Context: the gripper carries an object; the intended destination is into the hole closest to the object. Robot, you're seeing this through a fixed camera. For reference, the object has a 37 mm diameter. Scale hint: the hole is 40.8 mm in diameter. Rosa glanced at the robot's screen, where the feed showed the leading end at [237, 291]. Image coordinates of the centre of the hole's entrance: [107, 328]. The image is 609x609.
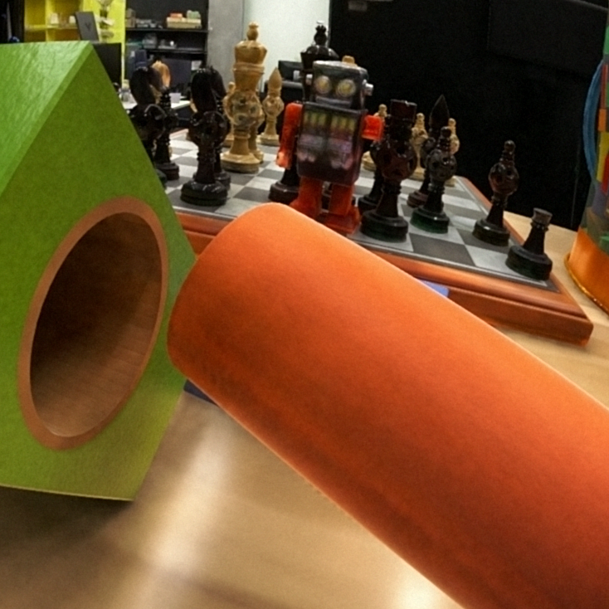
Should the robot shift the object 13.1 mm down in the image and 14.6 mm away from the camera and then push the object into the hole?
Not yet. That move goes the wrong way. Tilt the object's rear end 18° up in the image and 12° away from the camera, pivoting on its leading end. Shift the object 13.1 mm down in the image and 14.6 mm toward the camera. Then guide it straight in.
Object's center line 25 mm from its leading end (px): [344, 366]
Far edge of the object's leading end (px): [269, 312]
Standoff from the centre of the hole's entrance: 16.5 mm
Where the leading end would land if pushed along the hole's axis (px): [160, 270]
